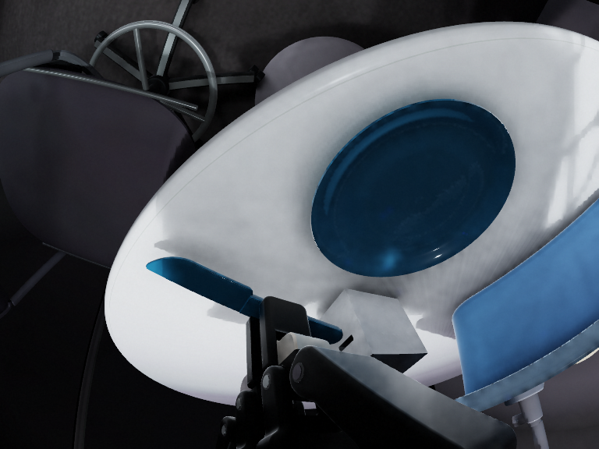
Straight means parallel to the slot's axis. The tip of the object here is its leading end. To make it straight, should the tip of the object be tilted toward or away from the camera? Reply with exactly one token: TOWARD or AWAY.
AWAY

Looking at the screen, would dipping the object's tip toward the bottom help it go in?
No

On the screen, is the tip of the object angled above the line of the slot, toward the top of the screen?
No

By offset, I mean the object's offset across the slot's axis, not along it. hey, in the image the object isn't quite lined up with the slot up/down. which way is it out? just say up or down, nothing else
up

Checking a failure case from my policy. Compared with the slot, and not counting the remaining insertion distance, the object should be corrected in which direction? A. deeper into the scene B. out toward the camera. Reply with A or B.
A

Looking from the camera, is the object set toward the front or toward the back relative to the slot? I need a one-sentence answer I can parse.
It is set toward the front.

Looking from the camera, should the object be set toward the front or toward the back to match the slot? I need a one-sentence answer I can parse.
It should be set toward the back.
